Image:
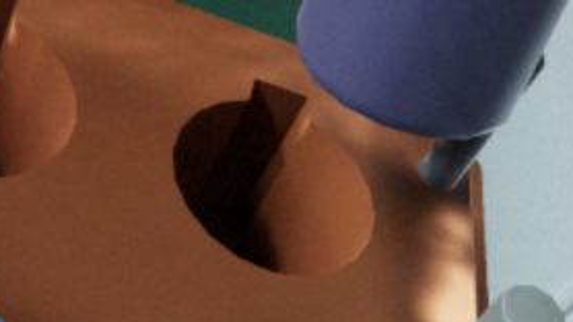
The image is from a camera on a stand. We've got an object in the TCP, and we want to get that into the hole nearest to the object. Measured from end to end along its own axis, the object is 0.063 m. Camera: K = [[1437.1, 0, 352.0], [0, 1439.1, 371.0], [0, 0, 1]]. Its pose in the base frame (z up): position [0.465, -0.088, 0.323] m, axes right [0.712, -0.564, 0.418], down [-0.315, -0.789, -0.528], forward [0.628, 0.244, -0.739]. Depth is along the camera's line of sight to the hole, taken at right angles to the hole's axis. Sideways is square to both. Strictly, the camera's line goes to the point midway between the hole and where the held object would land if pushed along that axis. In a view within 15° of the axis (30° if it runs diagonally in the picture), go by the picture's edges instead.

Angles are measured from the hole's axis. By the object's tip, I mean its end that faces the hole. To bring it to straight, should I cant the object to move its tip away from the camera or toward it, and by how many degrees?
Tip away from the camera, 8.3°

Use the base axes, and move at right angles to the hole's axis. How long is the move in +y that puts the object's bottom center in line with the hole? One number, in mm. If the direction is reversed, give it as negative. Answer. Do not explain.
+3.1

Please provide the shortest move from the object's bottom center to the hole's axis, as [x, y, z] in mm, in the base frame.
[-8.2, 3.1, 0.0]

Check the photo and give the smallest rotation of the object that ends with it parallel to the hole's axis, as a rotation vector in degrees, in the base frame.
[11, -3, 0]

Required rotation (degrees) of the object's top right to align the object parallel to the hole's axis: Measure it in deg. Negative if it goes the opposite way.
+8.0

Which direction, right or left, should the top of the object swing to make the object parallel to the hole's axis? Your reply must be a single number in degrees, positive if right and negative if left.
+8.0

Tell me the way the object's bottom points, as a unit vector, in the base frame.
[-0.06, -0.19, -0.98]

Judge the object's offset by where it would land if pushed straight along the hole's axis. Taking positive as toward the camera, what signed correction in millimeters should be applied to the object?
+5.6 mm

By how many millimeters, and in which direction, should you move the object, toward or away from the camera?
5.6 mm toward the camera
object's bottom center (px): (401, 73)
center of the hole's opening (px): (276, 174)
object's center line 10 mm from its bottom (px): (431, 5)
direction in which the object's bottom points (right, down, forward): [-0.34, 0.69, 0.64]
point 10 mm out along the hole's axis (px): (306, 124)

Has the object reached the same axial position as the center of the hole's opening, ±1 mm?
no
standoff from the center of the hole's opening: 20.9 mm
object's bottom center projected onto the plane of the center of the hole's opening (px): (333, 177)
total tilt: 11.5°
